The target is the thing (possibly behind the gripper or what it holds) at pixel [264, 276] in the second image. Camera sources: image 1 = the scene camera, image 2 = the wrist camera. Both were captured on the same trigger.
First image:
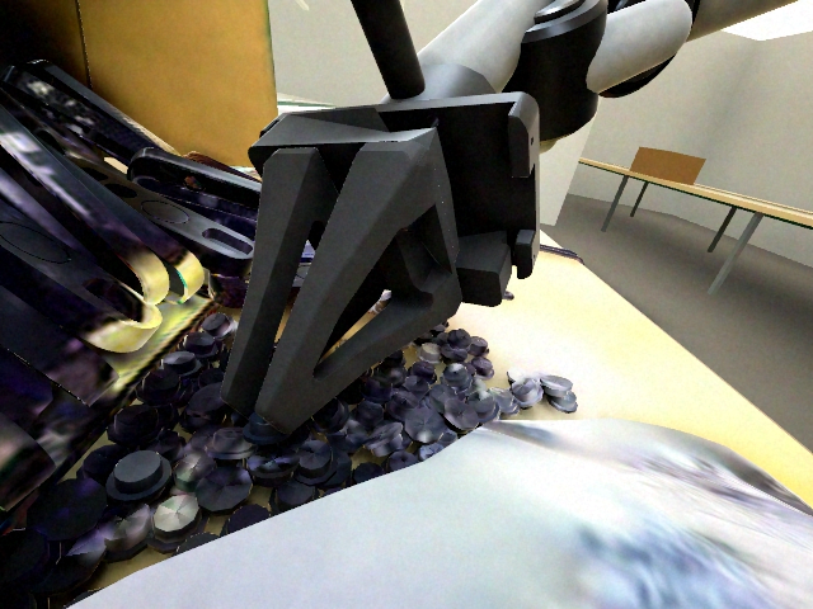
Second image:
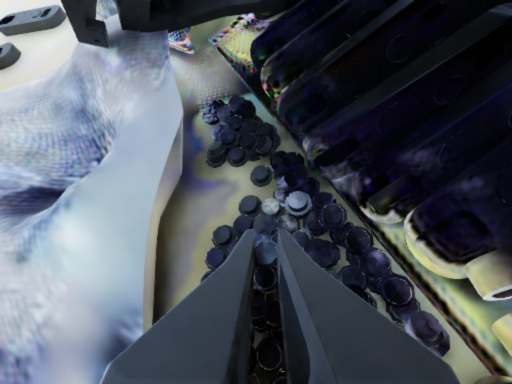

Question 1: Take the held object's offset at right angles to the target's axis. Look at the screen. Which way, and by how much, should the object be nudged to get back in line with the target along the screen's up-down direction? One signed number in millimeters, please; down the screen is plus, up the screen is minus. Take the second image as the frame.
+8.8 mm

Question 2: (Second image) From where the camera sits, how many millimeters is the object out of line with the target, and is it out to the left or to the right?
1.9 mm, to the right

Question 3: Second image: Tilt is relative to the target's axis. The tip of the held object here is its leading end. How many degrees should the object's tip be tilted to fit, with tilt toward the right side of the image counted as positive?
13°

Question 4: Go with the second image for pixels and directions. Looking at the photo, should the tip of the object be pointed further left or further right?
It should be pointed further right.

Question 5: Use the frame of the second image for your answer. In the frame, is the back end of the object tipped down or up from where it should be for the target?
down

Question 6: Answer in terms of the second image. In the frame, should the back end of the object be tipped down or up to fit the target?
up

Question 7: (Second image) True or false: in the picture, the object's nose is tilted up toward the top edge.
True
